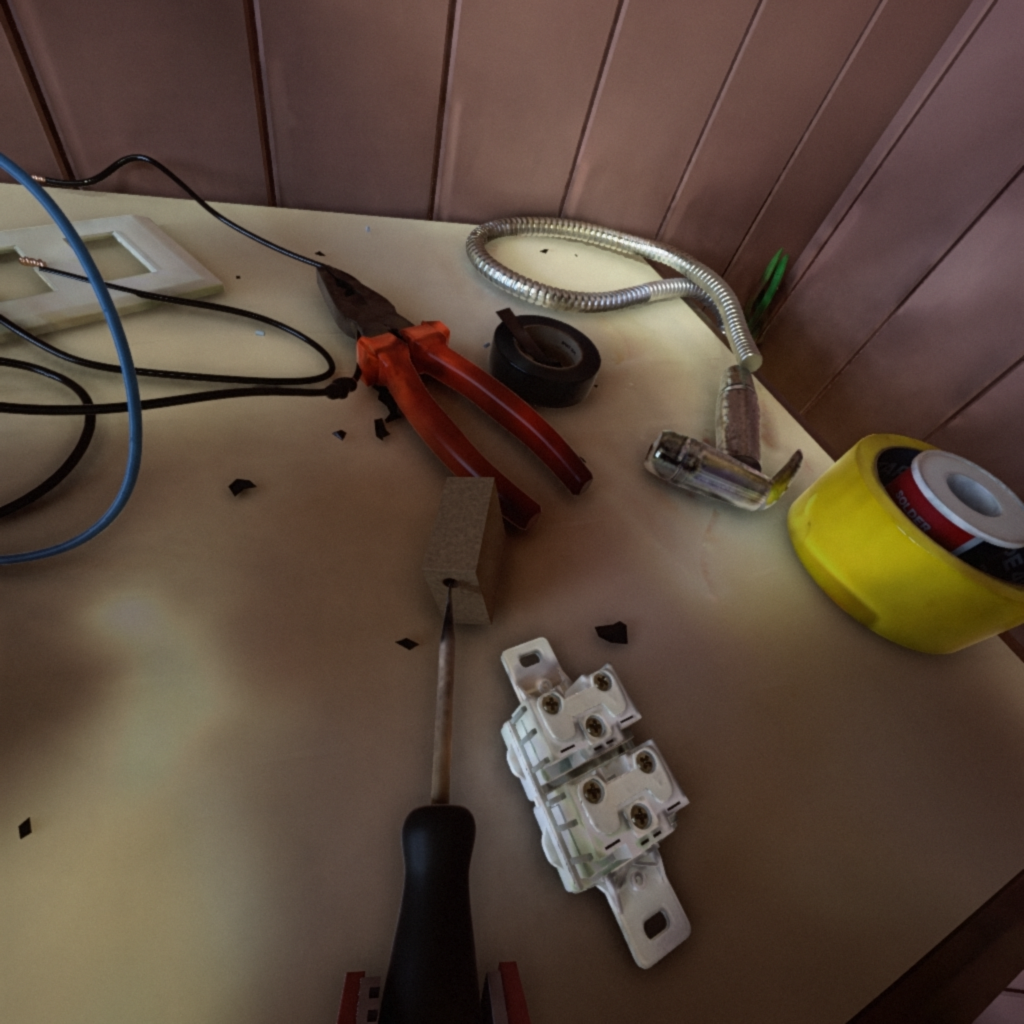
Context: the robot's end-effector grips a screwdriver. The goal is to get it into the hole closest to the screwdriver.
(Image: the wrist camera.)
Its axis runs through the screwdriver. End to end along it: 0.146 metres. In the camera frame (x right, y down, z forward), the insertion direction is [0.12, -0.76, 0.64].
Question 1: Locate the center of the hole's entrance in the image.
[451, 583]

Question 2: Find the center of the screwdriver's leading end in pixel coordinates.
[450, 586]

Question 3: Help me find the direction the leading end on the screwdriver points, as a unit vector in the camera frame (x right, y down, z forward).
[-0.03, -0.79, 0.61]

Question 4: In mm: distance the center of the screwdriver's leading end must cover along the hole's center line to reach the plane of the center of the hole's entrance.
2.3 mm

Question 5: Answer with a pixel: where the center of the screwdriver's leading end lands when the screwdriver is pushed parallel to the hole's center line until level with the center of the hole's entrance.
[451, 580]

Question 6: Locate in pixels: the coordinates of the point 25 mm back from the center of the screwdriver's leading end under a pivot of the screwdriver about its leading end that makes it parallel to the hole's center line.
[433, 657]

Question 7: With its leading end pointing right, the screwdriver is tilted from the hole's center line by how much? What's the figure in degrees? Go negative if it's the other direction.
-9

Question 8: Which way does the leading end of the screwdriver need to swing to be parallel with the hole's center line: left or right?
Right

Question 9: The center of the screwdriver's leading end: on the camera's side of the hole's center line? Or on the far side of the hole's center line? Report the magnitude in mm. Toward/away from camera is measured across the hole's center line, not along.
2.0 mm to the camera's side

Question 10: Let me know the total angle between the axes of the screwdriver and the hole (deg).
9
